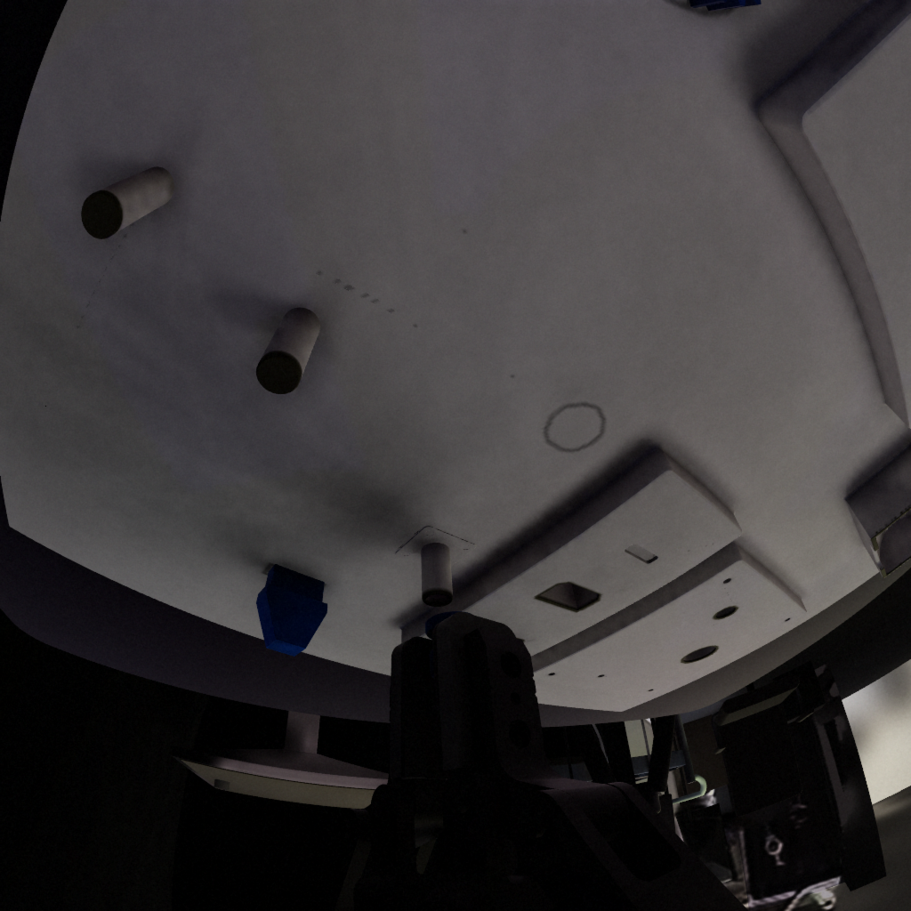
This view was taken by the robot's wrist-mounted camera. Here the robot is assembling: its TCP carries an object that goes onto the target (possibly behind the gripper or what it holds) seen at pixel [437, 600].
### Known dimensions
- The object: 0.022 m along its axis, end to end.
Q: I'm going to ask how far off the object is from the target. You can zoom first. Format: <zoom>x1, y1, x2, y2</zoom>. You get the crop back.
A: <zoom>400, 560, 500, 660</zoom>
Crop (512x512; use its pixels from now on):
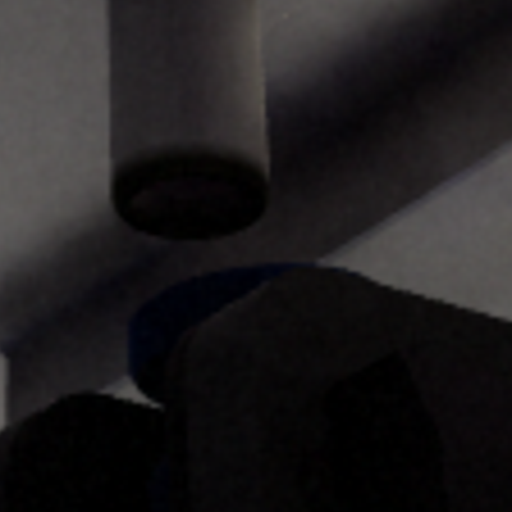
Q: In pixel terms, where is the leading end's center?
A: [261, 313]
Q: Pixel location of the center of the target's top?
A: [191, 207]
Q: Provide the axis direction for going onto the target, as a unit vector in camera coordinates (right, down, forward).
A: [-0.05, -0.69, 0.73]
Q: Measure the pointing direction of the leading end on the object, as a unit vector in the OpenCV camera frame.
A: [-0.09, -0.73, 0.68]
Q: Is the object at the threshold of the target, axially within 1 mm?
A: No
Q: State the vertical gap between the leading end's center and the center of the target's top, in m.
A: 0.006 m
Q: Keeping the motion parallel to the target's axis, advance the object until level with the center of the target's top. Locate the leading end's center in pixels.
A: [256, 213]
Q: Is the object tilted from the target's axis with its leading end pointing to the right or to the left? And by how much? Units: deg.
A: Left, 3°
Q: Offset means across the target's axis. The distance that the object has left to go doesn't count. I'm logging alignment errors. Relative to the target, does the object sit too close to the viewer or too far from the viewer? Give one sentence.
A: It sits too far from the viewer.
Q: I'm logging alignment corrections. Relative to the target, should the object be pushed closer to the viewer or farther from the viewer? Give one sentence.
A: It should be pushed closer to the viewer.
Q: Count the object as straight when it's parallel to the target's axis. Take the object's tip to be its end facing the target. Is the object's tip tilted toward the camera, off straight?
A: Yes.
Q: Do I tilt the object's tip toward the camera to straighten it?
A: No.
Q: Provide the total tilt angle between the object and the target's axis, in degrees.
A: 4°
